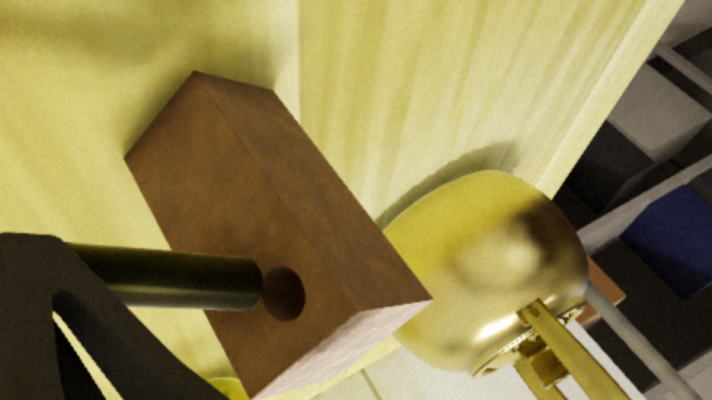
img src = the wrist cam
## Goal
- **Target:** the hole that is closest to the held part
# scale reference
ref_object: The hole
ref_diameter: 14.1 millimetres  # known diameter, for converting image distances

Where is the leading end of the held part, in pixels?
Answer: (244, 283)

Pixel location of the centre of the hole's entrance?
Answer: (282, 293)

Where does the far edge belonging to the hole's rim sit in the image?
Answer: (261, 295)

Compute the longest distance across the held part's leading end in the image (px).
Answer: 54 px

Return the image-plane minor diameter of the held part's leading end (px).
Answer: 40 px

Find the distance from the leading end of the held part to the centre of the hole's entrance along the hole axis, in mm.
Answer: 11 mm

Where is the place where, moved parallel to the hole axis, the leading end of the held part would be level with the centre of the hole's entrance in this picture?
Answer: (269, 281)

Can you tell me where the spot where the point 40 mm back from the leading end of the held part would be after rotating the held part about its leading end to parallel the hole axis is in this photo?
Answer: (131, 292)

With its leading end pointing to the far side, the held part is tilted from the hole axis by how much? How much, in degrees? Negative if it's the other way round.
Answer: 0

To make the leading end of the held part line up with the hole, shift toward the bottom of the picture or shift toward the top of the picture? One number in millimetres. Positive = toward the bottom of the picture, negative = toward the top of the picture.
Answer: 4

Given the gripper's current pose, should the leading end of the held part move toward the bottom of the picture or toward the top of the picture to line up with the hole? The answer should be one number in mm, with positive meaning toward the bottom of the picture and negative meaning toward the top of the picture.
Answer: 4

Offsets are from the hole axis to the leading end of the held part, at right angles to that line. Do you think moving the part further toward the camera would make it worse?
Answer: No

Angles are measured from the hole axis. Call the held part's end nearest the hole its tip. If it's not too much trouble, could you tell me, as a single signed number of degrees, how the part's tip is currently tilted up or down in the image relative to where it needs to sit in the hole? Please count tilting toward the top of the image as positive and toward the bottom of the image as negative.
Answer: -4°

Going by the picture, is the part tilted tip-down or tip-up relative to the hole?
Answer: tip-down
